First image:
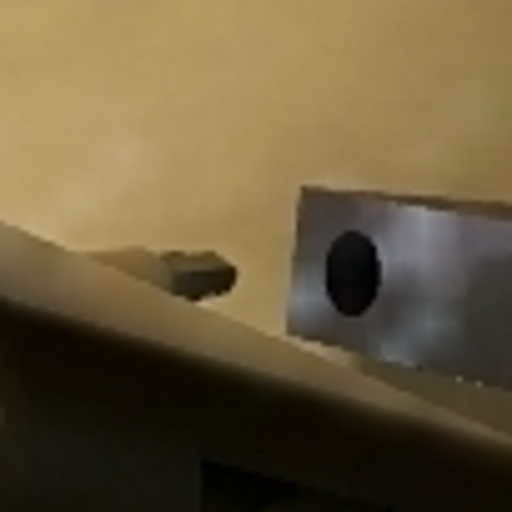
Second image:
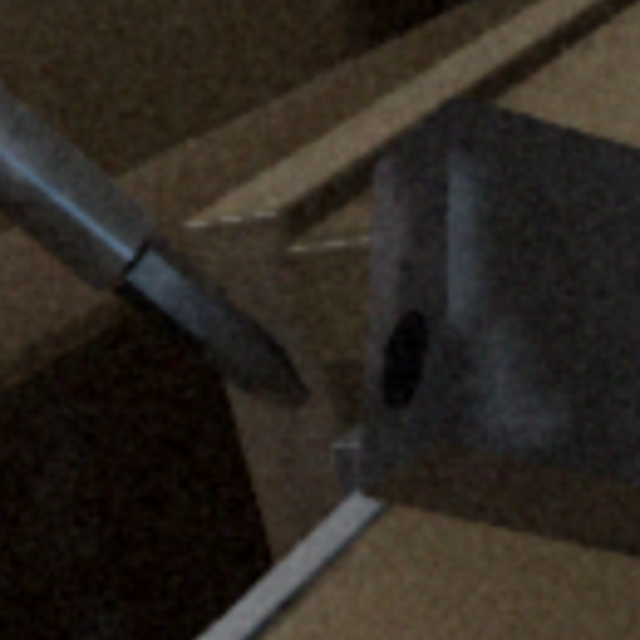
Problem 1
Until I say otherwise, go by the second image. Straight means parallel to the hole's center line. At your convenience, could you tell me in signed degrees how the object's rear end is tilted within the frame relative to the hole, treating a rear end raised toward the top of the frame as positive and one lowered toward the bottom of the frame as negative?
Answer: +25°
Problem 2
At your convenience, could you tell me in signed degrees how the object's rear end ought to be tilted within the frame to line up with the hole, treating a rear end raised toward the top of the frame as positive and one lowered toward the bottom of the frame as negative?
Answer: -25°
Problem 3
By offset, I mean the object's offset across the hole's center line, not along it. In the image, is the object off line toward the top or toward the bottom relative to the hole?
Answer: Toward the bottom
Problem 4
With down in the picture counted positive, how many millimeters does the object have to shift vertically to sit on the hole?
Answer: -6 mm
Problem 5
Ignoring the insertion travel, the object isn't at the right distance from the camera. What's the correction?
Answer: Move it farther from the camera.
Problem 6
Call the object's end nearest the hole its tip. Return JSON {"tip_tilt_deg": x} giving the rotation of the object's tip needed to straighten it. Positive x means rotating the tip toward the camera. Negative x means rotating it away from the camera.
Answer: {"tip_tilt_deg": -8}
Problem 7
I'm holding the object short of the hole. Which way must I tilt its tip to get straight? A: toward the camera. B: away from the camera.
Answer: B
